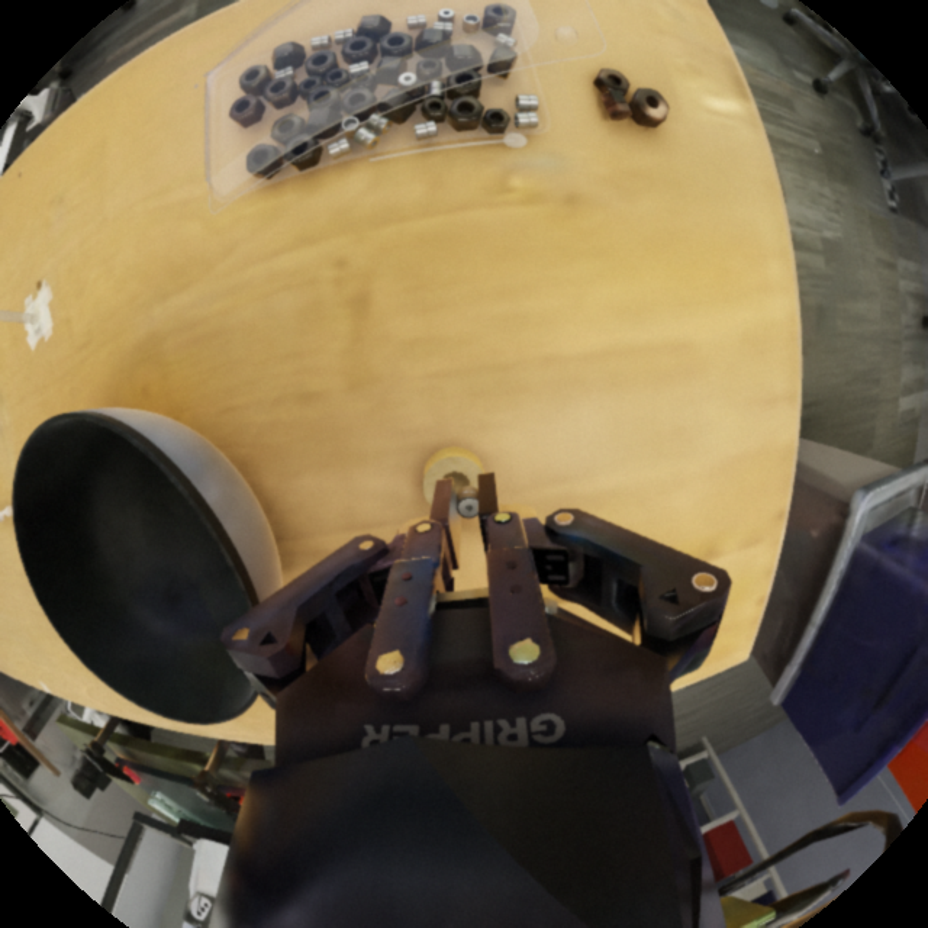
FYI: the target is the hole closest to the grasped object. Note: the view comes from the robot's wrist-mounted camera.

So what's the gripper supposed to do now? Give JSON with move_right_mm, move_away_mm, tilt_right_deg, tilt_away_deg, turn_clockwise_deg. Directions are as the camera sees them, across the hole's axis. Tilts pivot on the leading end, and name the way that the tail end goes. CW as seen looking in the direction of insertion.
{"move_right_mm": -5.8, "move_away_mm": 3.9, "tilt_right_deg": 3, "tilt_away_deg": -4, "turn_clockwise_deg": 0}

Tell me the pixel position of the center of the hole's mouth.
[454, 486]

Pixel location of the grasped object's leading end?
[468, 496]

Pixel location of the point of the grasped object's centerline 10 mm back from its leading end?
[469, 507]

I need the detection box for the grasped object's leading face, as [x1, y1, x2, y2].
[456, 485, 481, 507]

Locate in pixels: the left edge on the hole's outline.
[439, 488]

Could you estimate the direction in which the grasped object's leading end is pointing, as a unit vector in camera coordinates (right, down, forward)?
[0.00, -0.38, 0.92]

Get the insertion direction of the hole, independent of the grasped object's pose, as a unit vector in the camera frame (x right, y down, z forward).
[-0.05, -0.32, 0.95]

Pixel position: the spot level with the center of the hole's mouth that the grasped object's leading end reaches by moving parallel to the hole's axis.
[465, 477]

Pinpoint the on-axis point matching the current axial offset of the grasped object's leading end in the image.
[456, 506]

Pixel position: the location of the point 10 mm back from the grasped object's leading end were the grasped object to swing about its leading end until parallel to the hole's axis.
[470, 506]
